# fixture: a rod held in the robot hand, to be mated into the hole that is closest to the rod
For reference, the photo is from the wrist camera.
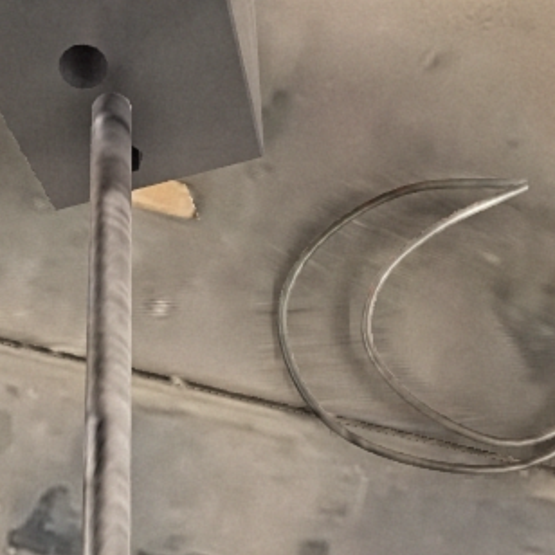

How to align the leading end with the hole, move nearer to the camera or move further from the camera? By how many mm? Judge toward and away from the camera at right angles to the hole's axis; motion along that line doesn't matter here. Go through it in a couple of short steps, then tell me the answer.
Leading end at (111,109), hole at (83,67)
Gap along the axis ≈ 3.9 mm
Pushed straight in, it lands at (112,92)
Its miss has a component of 24.1 px further from the camera
Scale that way ≈ 5.23 px/mm
Offset = 24.1 / 5.23 = 4.6 mm
Answer: nearer, 4.6 mm

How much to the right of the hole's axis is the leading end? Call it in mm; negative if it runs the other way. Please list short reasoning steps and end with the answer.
Leading end at (111,109), hole at (83,67)
Gap along the axis ≈ 3.9 mm
Pushed straight in, it lands at (112,92)
Its miss has a component of 29.2 px to the right
Scale that way ≈ 5.91 px/mm
Offset = 29.2 / 5.91 = 4.9 mm
Answer: 4.9

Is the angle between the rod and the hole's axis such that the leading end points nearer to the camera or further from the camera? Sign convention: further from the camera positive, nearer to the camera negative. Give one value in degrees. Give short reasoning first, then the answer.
Leading end at (111,109)
50 mm back along its center line: (108,360)
If it were straight, that would be at (108,365)
The difference has a component of 4.8 px nearer to the camera
At about 3.69 px/mm, that's 4.8 / 3.69 = 1.3 mm
Its tail end leans asin(1.3 / 50) = 1° that way, so its leading end points further from the camera
Answer: 1

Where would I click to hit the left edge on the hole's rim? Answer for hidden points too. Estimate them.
(58,66)

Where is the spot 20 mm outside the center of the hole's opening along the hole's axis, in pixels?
(80,162)

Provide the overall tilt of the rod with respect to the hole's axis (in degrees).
1 degree
